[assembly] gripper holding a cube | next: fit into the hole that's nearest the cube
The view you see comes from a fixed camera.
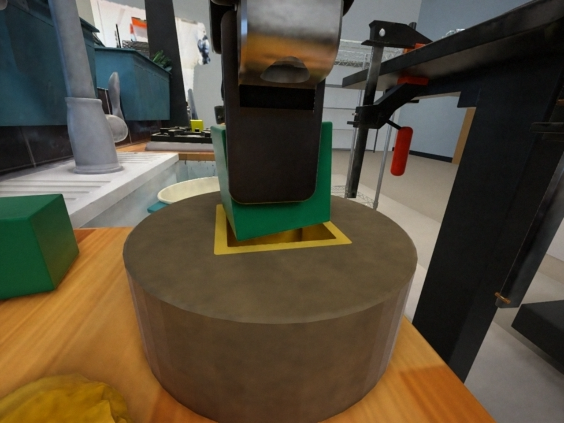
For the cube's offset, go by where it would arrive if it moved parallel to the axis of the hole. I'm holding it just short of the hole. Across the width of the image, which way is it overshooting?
To the left.

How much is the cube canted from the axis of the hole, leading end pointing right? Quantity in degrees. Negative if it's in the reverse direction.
5

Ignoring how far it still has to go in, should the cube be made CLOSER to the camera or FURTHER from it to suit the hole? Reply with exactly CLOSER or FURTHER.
CLOSER

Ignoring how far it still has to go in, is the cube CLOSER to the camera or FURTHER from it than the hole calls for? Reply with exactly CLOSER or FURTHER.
FURTHER

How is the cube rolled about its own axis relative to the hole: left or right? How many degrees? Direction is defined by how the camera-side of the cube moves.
7° right

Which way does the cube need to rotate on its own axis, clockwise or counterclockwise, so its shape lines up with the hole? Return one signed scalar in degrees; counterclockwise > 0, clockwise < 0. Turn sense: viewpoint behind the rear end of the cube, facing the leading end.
-7

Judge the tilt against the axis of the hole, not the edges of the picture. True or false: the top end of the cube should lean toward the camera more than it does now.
False

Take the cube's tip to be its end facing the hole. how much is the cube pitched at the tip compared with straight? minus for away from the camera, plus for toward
-2°

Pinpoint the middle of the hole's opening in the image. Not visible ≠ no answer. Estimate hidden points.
(274,220)

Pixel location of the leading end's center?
(271,214)

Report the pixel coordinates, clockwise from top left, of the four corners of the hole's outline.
(225,206), (303,203), (337,238), (227,247)

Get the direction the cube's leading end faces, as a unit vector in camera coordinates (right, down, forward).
[0.05, 0.92, 0.38]

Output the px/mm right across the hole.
2.9

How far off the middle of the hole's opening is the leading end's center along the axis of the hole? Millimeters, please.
2 mm

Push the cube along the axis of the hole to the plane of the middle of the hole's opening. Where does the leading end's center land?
(271,218)
